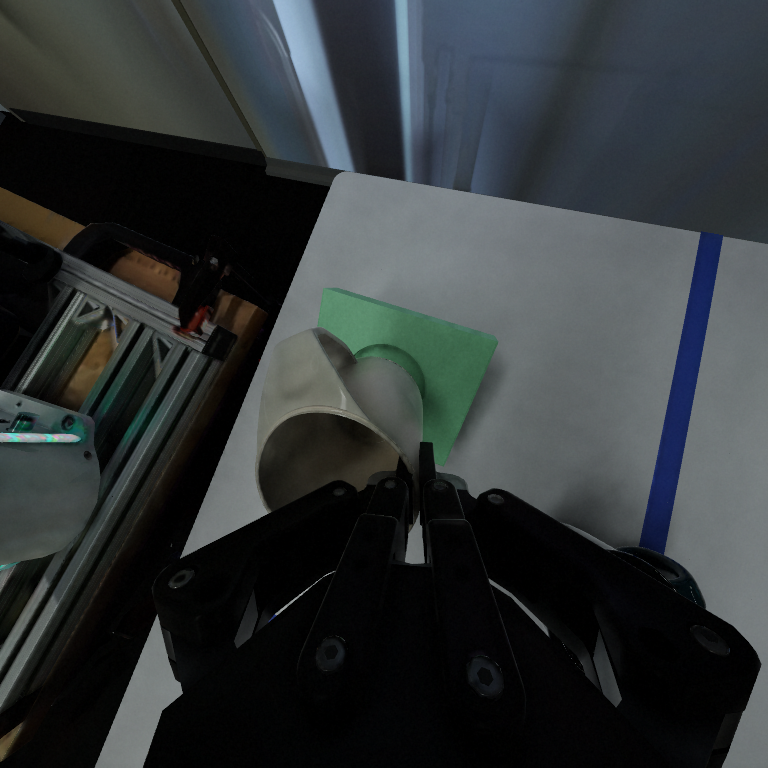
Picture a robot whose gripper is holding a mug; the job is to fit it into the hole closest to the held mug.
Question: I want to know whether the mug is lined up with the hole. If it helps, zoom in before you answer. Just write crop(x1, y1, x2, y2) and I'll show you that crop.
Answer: crop(280, 290, 490, 500)
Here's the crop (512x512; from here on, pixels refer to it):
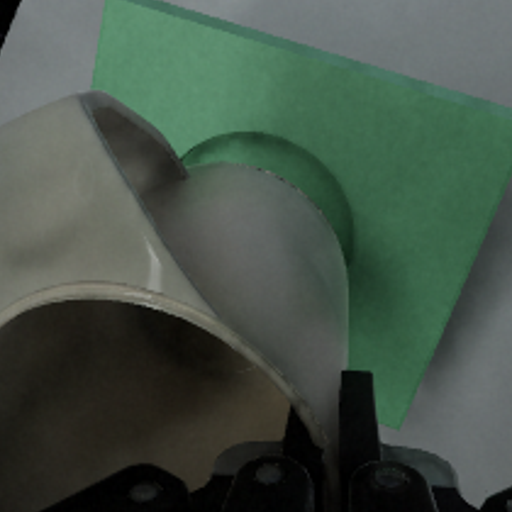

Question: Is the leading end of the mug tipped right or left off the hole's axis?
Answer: Left

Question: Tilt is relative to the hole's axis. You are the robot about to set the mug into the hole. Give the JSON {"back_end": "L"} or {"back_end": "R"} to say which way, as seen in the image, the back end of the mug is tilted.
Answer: {"back_end": "R"}

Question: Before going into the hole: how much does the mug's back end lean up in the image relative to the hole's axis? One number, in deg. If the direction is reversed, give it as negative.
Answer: 1

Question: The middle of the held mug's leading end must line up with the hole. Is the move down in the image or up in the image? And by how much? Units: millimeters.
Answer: Down, 5.5 mm

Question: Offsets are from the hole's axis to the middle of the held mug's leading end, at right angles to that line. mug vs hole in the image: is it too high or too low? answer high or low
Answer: high
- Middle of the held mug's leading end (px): (228, 273)
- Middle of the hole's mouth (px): (252, 231)
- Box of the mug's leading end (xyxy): [118, 161, 344, 374]
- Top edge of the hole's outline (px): (252, 130)
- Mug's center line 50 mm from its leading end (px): (191, 349)
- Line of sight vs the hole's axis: 25°
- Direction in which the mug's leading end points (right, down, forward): [0.15, -0.33, 0.93]
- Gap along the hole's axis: 54.7 mm
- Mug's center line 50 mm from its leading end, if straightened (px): (172, 349)
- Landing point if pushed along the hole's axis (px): (267, 220)
